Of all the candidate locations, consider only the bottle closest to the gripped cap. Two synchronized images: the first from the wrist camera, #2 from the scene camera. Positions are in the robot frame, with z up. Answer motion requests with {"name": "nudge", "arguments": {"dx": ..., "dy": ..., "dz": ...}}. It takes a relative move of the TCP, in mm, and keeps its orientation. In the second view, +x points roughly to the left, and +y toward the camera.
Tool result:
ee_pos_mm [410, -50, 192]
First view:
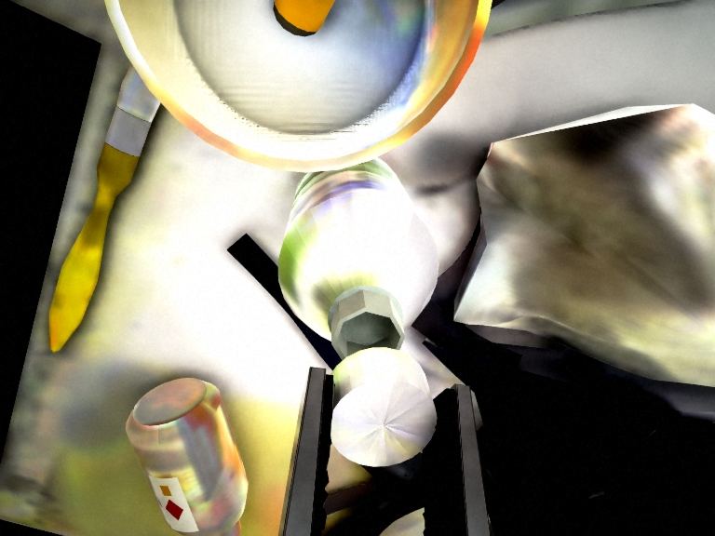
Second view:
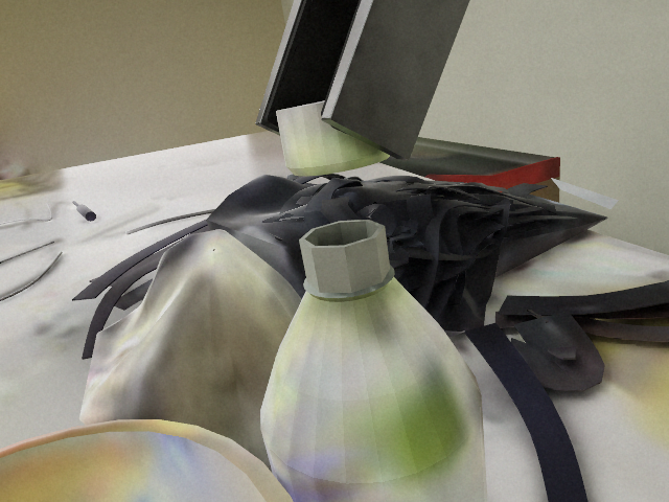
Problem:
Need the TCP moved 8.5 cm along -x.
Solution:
{"name": "nudge", "arguments": {"dx": -85, "dy": 0, "dz": 0}}
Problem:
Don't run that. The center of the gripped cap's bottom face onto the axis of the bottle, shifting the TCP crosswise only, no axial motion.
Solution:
{"name": "nudge", "arguments": {"dx": 3, "dy": 3, "dz": 0}}
